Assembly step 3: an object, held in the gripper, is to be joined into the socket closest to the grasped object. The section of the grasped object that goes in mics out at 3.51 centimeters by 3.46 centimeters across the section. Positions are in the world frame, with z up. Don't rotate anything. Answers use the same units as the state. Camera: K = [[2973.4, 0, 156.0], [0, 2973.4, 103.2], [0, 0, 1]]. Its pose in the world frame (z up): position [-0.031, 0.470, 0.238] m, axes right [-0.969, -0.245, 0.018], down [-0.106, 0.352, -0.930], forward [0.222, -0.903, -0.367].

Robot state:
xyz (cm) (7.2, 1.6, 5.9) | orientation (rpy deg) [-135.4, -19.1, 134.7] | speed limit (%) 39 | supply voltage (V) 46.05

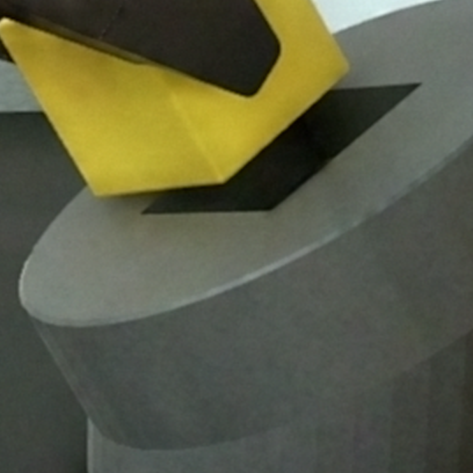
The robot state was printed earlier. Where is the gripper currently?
(7.2, 1.6, 5.9)

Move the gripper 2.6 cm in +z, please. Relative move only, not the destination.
(0.0, 0.0, 2.6)
